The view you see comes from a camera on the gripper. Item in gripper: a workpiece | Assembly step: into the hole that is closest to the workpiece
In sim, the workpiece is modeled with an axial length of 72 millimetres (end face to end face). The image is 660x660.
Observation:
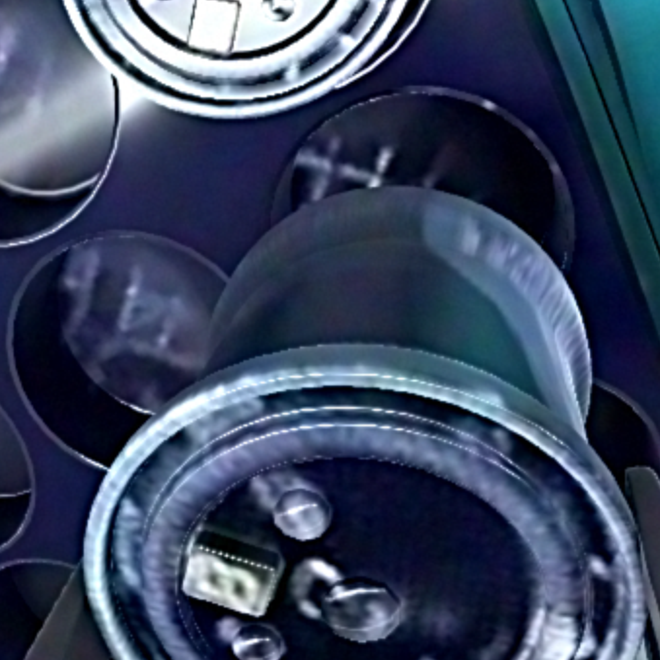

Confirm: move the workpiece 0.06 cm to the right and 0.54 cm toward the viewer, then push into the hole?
Yes. It's already straight, so go ahead.

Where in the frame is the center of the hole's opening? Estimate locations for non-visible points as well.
x=416, y=239

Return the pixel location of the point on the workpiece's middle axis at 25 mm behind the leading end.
x=388, y=431

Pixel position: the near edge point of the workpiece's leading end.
x=419, y=184

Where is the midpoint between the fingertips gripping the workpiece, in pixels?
x=363, y=525

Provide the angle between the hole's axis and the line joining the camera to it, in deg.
19

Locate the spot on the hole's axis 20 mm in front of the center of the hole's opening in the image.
x=413, y=268

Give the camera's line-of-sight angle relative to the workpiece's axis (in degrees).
27

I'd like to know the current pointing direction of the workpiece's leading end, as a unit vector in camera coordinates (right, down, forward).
[0.08, -0.50, 0.86]

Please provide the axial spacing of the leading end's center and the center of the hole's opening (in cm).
5.62

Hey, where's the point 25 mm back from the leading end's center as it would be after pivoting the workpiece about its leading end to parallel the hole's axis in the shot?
x=390, y=431

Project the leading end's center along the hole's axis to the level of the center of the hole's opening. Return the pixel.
x=411, y=259
